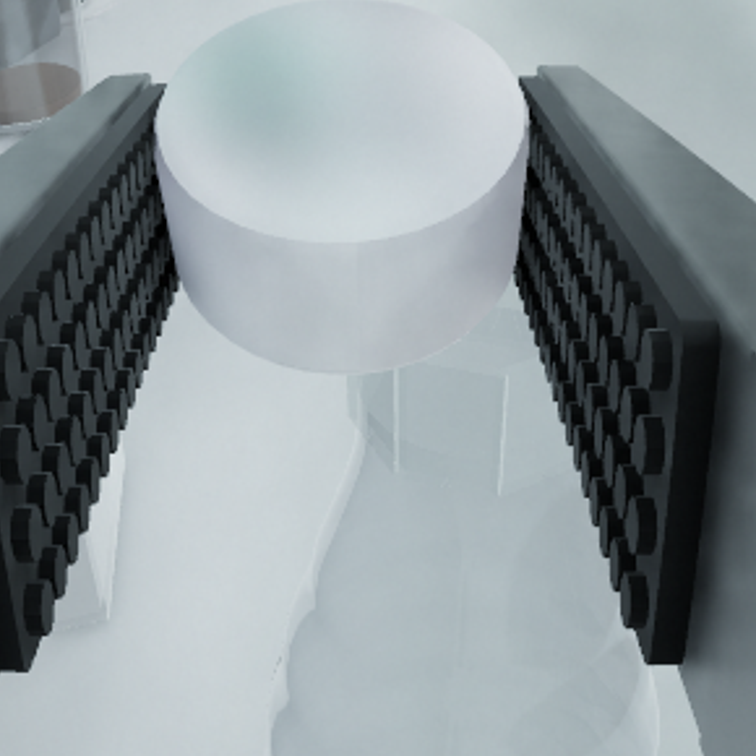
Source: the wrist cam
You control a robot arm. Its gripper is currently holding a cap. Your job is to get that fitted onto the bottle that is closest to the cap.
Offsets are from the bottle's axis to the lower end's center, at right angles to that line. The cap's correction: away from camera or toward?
Away from the camera.
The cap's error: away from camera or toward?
Toward the camera.
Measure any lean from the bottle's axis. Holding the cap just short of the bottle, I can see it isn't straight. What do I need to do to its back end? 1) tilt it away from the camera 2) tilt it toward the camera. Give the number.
1
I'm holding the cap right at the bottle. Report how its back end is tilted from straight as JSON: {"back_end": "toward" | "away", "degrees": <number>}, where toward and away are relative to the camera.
{"back_end": "toward", "degrees": 16}
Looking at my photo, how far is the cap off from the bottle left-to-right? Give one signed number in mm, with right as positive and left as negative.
-13.5 mm
